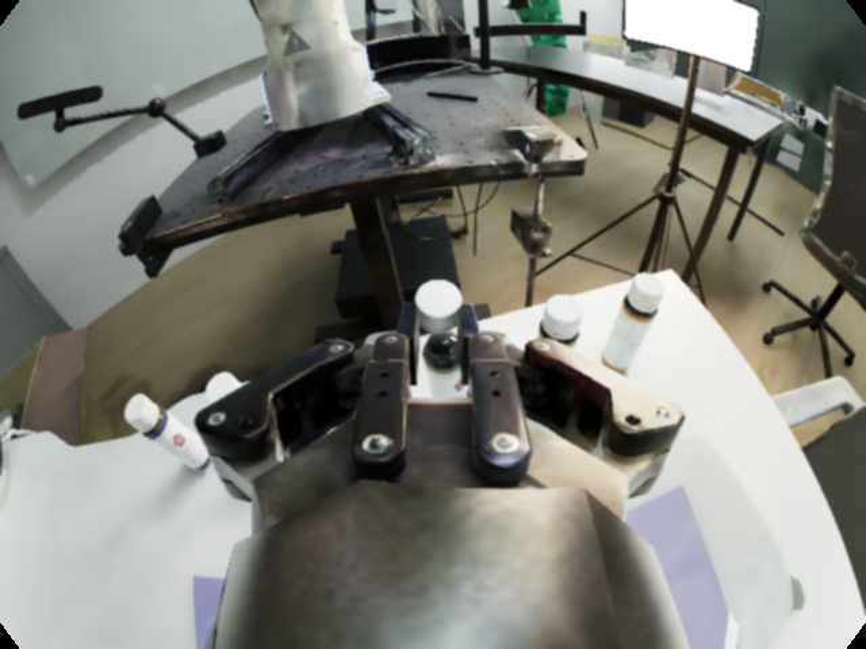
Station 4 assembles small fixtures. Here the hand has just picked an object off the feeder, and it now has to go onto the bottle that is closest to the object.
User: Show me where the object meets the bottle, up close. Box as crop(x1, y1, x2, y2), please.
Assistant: crop(380, 260, 520, 400)
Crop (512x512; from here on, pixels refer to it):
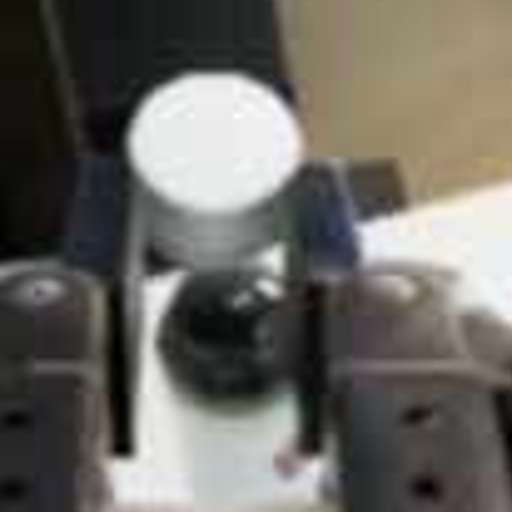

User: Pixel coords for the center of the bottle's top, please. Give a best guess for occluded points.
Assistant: [228, 297]

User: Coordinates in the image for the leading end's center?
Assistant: [212, 198]

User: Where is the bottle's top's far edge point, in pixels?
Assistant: [222, 254]

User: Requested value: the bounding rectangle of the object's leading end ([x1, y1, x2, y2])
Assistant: [130, 130, 294, 270]

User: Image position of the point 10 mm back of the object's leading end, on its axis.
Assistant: [213, 156]

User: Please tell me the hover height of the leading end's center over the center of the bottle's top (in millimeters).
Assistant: 21

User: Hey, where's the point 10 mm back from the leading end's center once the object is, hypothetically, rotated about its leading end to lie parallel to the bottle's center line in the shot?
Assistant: [204, 144]

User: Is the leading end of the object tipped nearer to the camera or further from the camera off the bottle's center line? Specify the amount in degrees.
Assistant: 12 degrees further

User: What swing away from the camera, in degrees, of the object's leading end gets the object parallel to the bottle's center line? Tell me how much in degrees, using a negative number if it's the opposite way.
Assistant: -12

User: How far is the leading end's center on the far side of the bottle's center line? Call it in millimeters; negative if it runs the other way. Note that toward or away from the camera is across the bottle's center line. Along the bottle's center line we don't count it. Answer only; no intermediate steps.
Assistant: 0

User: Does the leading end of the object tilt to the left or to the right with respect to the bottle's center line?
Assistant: left

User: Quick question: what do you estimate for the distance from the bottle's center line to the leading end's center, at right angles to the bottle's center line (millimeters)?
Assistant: 0
